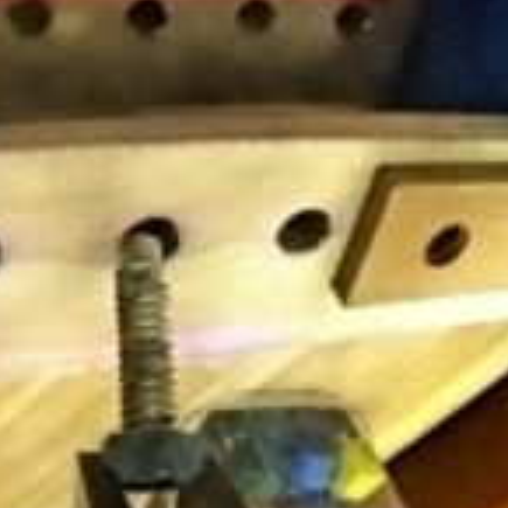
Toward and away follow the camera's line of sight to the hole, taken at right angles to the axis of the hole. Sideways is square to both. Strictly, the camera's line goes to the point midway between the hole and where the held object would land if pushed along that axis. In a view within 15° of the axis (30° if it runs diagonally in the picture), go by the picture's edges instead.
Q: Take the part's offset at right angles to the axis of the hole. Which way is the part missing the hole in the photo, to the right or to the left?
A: It's missing it to the left.
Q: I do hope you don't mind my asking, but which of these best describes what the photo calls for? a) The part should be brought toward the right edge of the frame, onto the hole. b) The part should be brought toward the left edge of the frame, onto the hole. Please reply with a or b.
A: a
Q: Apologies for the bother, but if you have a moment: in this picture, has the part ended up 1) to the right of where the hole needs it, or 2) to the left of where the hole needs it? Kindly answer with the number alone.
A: 2
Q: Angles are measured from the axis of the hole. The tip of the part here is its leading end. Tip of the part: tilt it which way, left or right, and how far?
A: 20° to the left
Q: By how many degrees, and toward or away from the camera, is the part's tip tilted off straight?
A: 17 degrees, toward the camera.
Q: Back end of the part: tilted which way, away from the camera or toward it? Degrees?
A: Away from the camera, 17°
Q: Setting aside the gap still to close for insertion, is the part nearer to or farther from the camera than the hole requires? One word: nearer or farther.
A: nearer
